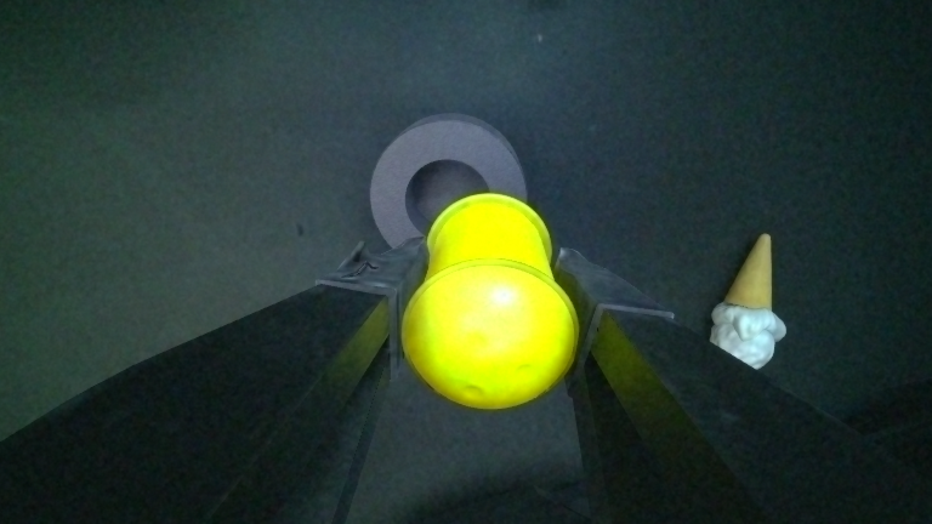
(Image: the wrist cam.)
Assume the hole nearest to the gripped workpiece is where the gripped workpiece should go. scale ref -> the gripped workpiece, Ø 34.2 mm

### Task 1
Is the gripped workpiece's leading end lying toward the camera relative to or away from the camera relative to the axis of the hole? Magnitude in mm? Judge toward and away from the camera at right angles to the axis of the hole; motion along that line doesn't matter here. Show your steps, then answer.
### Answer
Leading end at (488, 253), hole at (448, 202)
Gap along the axis ≈ 65.9 mm
Pushed straight in, it lands at (486, 189)
Its miss has a component of 18.7 px toward the camera
Scale that way ≈ 2.32 px/mm
Offset = 18.7 / 2.32 = 8.1 mm
So: toward, 8.1 mm

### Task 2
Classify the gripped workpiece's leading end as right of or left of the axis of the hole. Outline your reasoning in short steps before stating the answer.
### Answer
Leading end at (488, 253), hole at (448, 202)
Gap along the axis ≈ 65.9 mm
Pushed straight in, it lands at (486, 189)
Its miss has a component of 36.7 px right
Scale that way ≈ 2.4 px/mm
Offset = 36.7 / 2.4 = 15.3 mm
So: right
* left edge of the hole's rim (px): (405, 197)
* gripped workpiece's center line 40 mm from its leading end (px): (489, 337)
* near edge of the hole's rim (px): (452, 159)
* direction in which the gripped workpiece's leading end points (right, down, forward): [0.04, -0.41, 0.91]
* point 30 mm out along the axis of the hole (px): (441, 227)
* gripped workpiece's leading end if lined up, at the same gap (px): (430, 272)
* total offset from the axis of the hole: 17.3 mm
